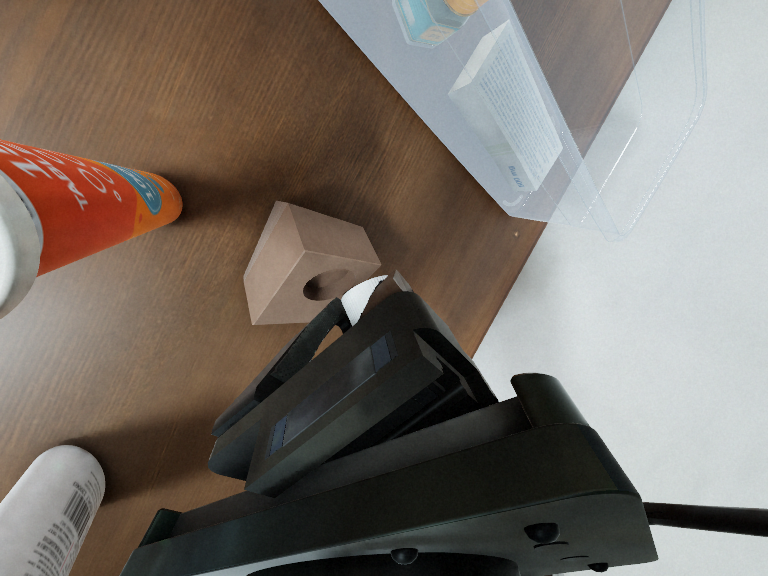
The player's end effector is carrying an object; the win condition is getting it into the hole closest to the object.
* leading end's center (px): (367, 289)
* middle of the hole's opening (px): (330, 285)
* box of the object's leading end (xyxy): [341, 275, 393, 303]
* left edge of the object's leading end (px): (341, 301)
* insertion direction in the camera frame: [-0.39, -0.81, 0.43]
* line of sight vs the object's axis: 73°
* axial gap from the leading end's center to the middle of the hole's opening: 15.0 mm
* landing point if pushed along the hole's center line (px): (357, 267)

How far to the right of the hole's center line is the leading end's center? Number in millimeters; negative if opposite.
18.1

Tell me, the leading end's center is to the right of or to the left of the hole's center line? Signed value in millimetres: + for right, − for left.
18.1

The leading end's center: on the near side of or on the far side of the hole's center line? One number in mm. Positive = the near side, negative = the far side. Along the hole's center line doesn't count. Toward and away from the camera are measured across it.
7.1

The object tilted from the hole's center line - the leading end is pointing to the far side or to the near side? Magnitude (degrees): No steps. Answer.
near side, 10°

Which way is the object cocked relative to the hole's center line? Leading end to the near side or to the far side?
near side

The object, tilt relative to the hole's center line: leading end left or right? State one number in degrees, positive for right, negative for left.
-1
